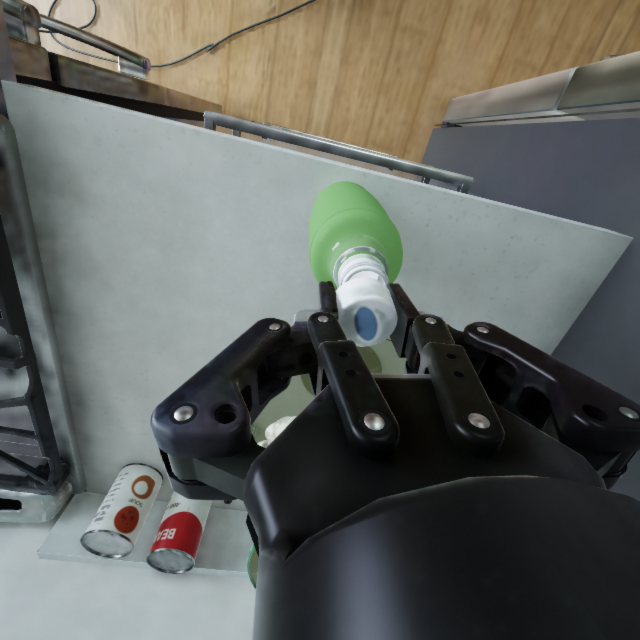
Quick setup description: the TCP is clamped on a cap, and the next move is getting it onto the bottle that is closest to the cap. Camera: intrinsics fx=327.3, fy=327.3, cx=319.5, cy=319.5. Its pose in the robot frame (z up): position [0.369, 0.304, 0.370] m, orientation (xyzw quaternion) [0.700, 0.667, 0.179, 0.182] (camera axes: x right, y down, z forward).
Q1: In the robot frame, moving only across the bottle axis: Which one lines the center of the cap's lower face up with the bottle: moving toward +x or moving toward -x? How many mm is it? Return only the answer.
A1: +x, 2 mm
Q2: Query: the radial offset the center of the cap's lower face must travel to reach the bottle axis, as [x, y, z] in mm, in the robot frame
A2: [1.8, 4.8, 0.0]
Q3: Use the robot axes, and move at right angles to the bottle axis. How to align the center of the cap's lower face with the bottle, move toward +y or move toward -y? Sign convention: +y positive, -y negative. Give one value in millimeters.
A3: +5
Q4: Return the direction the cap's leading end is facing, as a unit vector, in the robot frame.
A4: [-0.15, -0.03, -0.99]
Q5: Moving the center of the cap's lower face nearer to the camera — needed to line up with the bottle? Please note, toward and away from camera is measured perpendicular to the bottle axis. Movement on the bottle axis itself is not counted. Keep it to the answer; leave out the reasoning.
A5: no
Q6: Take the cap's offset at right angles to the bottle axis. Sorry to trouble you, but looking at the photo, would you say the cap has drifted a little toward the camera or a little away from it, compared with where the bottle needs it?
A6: toward
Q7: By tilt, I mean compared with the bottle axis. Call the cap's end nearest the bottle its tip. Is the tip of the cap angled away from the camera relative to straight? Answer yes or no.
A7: no
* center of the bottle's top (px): (365, 289)
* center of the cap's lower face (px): (360, 303)
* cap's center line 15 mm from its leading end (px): (365, 321)
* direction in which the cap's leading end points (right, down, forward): [-0.04, -0.62, 0.78]
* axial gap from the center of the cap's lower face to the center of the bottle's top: 19 mm
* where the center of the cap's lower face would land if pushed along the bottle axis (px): (356, 287)
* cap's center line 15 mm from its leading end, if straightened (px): (364, 317)
